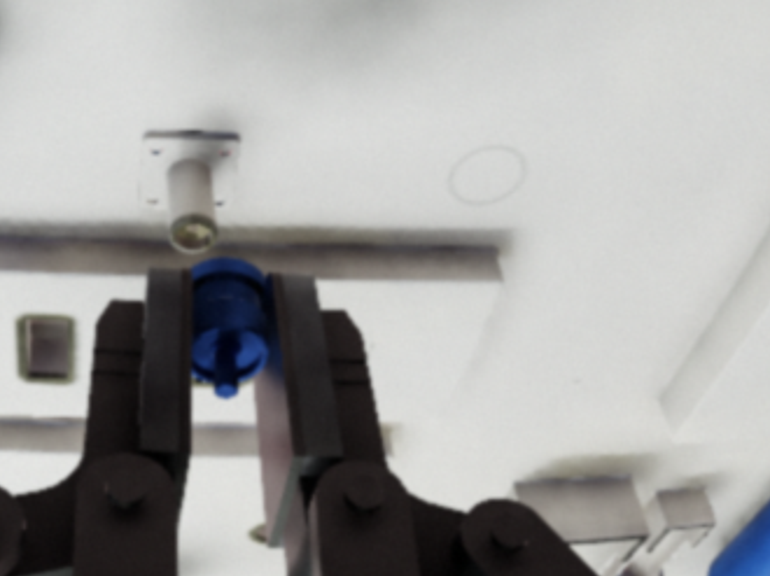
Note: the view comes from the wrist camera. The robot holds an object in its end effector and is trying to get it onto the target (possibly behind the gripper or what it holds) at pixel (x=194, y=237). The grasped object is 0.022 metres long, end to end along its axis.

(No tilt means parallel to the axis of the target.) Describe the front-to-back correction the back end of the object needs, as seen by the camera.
Leaning away from the camera

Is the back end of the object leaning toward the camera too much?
Yes

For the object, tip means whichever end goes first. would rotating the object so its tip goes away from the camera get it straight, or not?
no

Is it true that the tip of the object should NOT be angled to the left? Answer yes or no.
no

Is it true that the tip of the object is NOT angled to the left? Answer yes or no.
yes

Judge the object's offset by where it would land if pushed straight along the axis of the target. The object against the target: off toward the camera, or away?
toward the camera

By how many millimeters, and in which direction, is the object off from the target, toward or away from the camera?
3.1 mm toward the camera

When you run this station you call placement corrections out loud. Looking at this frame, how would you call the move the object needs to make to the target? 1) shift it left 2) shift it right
1

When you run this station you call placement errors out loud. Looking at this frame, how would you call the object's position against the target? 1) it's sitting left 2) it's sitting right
2

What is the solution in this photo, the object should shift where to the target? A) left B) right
A
